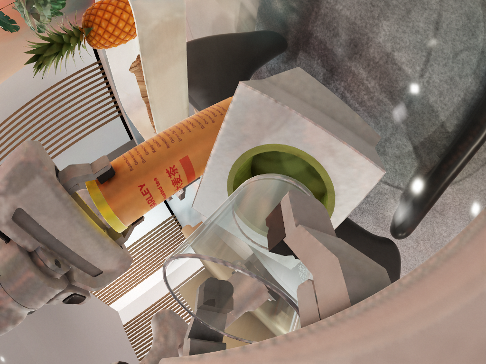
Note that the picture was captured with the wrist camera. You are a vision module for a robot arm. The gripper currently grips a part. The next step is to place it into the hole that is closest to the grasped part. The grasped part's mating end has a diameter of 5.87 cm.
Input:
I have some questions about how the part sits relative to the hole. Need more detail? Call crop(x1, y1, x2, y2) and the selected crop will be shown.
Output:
crop(170, 100, 410, 340)
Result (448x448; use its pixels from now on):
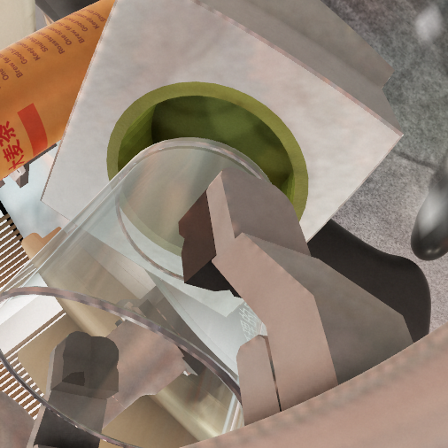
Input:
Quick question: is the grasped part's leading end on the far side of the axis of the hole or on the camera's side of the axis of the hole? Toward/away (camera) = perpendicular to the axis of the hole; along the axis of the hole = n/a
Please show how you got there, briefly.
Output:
Leading end at (198, 212), hole at (202, 183)
Gap along the axis ≈ 9.0 mm
Pushed straight in, it lands at (205, 197)
Its miss has a component of 11.4 px away from the camera
Scale that way ≈ 2.39 px/mm
Offset = 11.4 / 2.39 = 4.8 mm
So: far side
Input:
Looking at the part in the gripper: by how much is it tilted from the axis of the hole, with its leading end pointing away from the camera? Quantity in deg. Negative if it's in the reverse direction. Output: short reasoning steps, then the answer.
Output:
If it were straight, the part would be seen about 38° from end-on
It's seen about 38° from end-on
Its tail end leans 38 - 38 = 0°
So: 0
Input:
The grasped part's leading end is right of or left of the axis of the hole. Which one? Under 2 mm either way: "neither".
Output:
right
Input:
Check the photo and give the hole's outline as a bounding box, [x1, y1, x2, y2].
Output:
[117, 96, 294, 255]
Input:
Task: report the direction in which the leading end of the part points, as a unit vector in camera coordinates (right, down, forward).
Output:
[0.38, -0.44, 0.82]
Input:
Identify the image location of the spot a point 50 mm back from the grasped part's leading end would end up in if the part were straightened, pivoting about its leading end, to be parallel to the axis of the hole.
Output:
(142, 327)
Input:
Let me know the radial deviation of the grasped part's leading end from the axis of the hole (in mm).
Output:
5.7 mm
